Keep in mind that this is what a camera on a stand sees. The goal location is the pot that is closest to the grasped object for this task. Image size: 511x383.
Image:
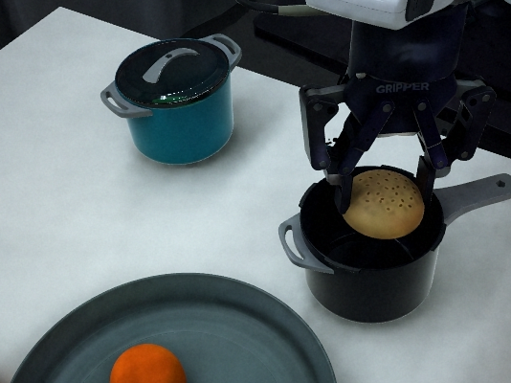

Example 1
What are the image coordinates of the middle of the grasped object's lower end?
(381, 208)
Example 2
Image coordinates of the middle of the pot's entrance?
(371, 215)
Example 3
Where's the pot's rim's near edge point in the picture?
(367, 270)
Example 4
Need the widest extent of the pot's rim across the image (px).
140 px
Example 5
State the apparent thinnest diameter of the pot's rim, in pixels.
102 px
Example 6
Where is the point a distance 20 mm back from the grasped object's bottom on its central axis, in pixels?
(385, 190)
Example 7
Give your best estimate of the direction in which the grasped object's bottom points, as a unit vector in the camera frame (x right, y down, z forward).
[-0.03, 0.68, 0.73]
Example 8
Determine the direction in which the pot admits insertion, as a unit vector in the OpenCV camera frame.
[0.07, 0.67, 0.73]
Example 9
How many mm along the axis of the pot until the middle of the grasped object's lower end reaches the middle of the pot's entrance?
4.0 mm
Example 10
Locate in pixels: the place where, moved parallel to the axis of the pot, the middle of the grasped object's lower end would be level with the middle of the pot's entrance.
(381, 211)
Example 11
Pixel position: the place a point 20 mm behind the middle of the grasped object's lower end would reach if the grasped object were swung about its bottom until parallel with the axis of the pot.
(382, 190)
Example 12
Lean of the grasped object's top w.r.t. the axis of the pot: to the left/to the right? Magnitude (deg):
Right, 5°
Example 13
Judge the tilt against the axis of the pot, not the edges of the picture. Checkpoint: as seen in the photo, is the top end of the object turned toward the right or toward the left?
right
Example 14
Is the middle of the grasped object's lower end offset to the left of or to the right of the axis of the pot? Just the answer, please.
Right
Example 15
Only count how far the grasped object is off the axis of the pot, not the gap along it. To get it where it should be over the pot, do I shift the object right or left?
left
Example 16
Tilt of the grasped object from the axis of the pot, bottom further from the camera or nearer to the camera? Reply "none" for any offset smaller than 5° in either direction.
none
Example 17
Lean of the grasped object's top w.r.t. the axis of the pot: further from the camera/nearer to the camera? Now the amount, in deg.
Further, 1°
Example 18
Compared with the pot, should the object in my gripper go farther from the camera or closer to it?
It should go closer to the camera.
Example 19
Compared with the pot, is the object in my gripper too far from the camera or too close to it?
It's too far from the camera.
